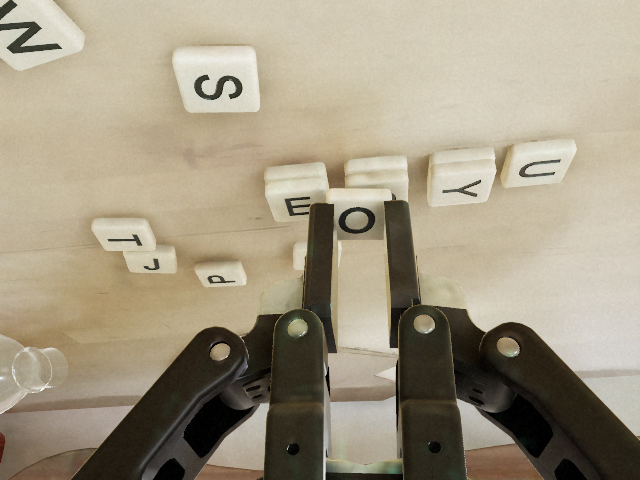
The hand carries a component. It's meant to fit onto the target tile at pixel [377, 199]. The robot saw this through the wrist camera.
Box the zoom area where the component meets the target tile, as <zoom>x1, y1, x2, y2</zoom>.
<zoom>250, 100, 470, 320</zoom>
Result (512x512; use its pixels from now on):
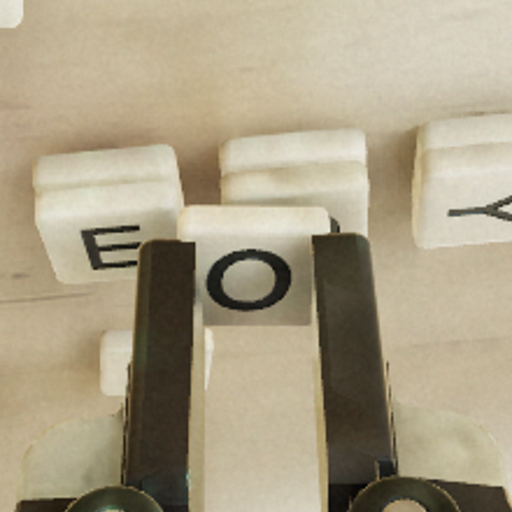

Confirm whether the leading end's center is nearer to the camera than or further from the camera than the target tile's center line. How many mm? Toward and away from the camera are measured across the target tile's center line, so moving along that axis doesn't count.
Nearer, 4 mm

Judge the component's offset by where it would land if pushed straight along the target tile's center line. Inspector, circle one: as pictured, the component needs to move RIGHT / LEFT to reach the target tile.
Right

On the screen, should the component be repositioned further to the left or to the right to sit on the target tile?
It should be repositioned further to the right.

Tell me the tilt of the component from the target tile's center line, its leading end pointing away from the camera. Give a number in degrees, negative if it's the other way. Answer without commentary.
13.6

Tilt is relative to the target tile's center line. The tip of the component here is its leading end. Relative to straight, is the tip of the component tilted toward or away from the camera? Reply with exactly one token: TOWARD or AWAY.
AWAY

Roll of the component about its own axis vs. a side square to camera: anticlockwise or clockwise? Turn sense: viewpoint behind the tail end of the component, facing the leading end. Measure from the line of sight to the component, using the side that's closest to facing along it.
Clockwise

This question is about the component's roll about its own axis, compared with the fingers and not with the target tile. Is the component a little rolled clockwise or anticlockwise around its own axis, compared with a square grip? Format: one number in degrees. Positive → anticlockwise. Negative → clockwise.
-5.6

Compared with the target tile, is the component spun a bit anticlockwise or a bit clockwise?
clockwise

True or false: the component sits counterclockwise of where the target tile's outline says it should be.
False.
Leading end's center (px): (248, 256)
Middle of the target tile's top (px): (297, 231)
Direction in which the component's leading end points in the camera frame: [-0.01, -0.76, 0.64]
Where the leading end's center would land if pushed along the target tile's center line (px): (246, 222)
